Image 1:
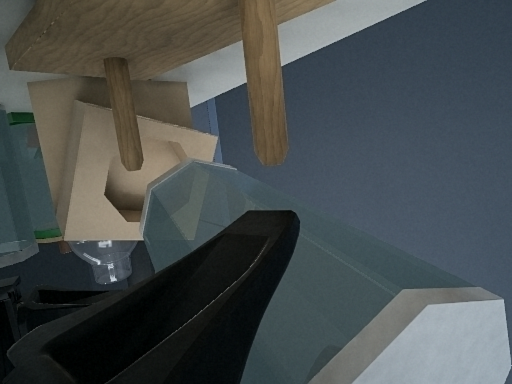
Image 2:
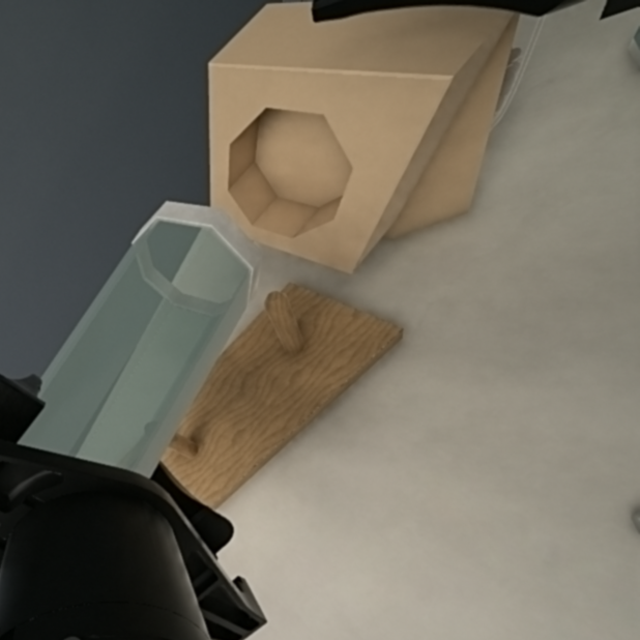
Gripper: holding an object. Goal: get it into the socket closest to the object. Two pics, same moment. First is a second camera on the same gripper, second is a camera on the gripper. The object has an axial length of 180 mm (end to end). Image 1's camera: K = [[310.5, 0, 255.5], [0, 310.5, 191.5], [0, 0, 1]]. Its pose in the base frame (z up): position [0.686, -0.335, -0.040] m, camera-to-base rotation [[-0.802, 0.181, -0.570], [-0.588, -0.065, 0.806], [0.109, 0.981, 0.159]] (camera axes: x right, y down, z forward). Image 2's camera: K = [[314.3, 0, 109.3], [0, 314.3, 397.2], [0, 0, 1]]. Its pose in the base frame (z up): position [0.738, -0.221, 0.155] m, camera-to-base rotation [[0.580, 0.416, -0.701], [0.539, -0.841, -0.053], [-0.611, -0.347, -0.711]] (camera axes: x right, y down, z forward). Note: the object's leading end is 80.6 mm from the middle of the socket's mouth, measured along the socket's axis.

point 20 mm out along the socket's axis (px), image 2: (262, 201)
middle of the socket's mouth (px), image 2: (280, 181)
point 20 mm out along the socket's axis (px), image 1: (161, 187)
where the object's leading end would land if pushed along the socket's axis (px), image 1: (158, 184)
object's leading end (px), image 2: (197, 260)
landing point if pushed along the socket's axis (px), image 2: (273, 176)
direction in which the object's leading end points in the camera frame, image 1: [-0.45, -0.25, 0.86]

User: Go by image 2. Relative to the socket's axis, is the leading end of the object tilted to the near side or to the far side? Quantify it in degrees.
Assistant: 5° to the far side

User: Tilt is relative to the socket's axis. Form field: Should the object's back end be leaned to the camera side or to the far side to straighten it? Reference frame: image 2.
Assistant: The back end should be leaned 5° to the far side.

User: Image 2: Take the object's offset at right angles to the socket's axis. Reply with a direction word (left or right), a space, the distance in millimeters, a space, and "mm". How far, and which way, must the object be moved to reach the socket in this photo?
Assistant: right 5.7 mm

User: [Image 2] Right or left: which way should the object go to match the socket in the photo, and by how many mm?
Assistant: Right, 5.7 mm
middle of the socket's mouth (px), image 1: (153, 181)
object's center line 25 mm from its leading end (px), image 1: (209, 224)
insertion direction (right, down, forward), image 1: [-0.60, -0.28, 0.75]
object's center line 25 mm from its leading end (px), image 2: (179, 290)
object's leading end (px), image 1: (198, 213)

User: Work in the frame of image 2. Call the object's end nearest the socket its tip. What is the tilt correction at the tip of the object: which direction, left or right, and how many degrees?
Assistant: Right, 9°

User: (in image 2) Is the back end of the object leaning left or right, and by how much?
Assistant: Right, 9°
